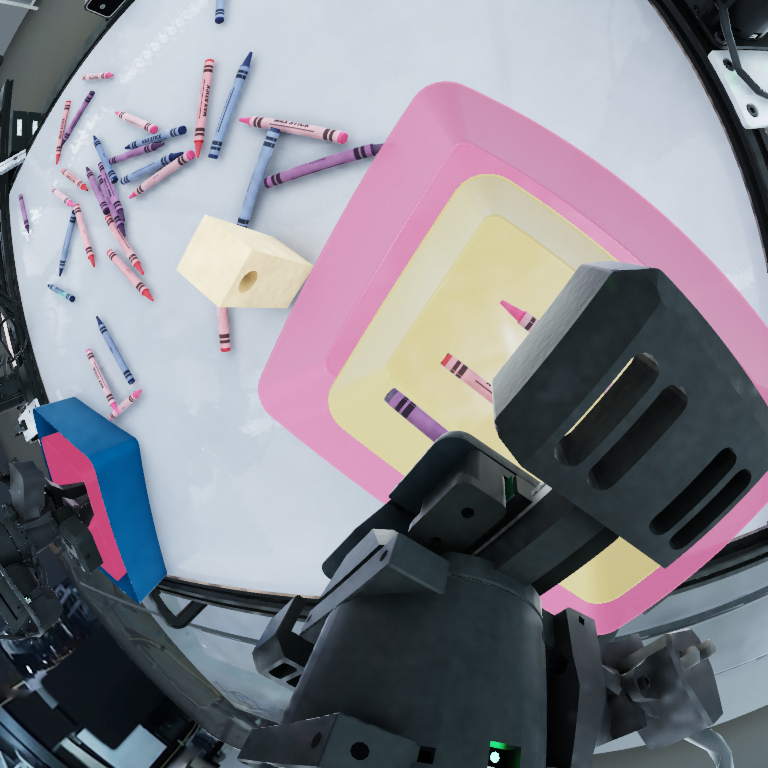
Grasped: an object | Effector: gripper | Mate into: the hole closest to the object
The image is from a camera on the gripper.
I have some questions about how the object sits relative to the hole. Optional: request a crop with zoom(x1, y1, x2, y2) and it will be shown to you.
zoom(200, 240, 470, 510)
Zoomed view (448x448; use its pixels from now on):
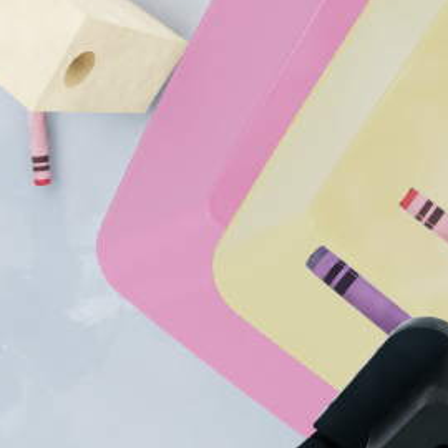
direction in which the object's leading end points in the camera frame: [-0.76, -0.63, 0.16]

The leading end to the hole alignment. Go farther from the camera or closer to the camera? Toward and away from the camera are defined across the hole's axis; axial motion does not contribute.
closer

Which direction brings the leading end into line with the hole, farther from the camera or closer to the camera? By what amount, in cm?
0.3 cm closer
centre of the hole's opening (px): (79, 69)
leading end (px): (313, 255)

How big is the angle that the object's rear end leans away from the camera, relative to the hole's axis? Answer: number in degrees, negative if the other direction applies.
-4

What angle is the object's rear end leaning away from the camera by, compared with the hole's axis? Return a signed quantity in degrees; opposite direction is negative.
-4

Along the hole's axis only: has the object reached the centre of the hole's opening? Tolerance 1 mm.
no
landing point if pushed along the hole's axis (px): (84, 72)
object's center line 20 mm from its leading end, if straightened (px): (368, 299)
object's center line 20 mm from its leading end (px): (367, 300)
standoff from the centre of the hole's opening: 9.3 cm
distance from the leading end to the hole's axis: 0.3 cm
